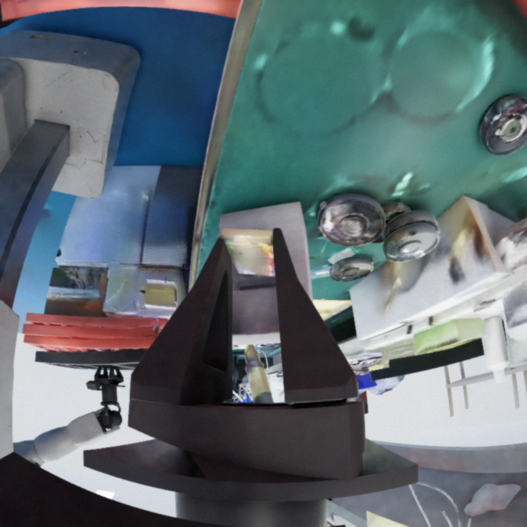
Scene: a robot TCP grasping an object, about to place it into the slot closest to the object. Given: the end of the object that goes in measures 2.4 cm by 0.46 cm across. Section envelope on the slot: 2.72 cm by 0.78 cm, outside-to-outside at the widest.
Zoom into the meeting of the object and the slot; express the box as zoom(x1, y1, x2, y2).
zoom(200, 200, 310, 310)
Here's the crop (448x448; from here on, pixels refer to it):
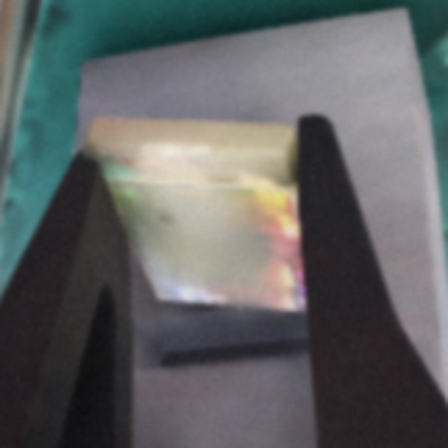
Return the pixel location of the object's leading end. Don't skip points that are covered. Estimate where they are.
(246, 295)
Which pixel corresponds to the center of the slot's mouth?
(222, 335)
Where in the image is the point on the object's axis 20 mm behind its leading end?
(211, 205)
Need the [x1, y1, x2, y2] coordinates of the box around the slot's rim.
[129, 298, 320, 371]
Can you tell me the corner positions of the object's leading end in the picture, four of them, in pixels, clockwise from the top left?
(166, 273), (337, 287), (331, 317), (157, 302)
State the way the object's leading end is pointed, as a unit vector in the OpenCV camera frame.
[0.19, 0.55, 0.81]
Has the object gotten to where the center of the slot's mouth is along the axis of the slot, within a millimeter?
No
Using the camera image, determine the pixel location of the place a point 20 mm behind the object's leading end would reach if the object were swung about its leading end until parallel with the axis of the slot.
(202, 227)
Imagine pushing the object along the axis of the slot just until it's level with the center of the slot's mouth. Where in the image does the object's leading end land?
(258, 314)
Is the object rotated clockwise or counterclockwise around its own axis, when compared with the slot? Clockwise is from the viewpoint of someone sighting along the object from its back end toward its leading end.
Clockwise
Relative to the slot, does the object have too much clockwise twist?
Yes.
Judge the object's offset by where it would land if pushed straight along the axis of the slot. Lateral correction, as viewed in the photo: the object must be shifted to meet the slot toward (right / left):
Left
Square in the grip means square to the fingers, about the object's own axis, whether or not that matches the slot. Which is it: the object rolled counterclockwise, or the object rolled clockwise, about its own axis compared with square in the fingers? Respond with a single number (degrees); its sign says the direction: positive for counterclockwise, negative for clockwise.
-12.3
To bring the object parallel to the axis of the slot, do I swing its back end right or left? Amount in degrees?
Left, 2.7°
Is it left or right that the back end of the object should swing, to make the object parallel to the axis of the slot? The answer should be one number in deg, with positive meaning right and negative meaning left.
-2.7
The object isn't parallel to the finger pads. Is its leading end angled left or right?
Right
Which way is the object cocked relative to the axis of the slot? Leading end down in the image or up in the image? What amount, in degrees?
Down, 8.4°
